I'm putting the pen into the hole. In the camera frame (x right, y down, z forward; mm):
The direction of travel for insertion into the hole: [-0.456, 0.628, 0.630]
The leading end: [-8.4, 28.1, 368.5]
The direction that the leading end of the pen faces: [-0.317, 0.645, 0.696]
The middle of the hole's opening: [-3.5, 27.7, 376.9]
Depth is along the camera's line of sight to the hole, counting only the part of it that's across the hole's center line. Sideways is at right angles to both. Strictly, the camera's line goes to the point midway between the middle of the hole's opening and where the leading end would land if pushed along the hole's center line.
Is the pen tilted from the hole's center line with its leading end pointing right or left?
right
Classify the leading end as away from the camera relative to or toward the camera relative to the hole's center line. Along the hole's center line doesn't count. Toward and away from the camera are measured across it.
toward
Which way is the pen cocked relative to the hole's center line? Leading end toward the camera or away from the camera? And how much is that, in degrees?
away, 5.7°
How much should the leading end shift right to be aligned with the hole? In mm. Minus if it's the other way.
3
